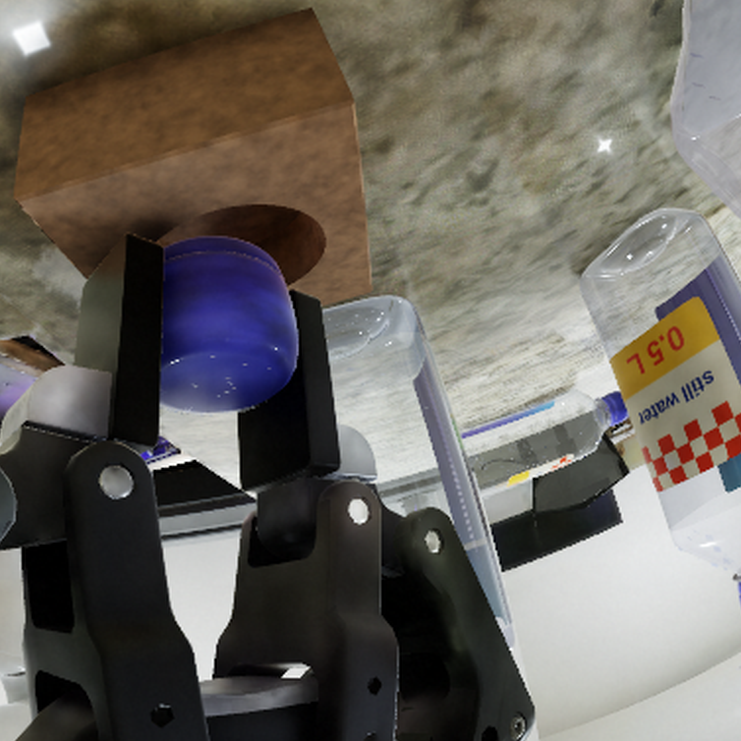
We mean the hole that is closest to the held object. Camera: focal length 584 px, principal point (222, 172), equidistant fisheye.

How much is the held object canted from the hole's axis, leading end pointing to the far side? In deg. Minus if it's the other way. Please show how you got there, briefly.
If it were straight, the held object would be seen about 60° from end-on
It's seen about 51° from end-on
Its tail end leans 60 - 51 = 9° to the near side, so its leading end points to the far side
So: 9
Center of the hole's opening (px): (237, 259)
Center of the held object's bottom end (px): (207, 282)
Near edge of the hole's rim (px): (231, 205)
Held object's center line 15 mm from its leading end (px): (212, 346)
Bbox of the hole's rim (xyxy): [147, 204, 326, 303]
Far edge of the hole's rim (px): (242, 300)
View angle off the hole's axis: 59°
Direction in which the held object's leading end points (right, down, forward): [-0.08, -0.65, 0.76]
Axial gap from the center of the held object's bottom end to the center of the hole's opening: 4.3 mm
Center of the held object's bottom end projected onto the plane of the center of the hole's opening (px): (204, 264)
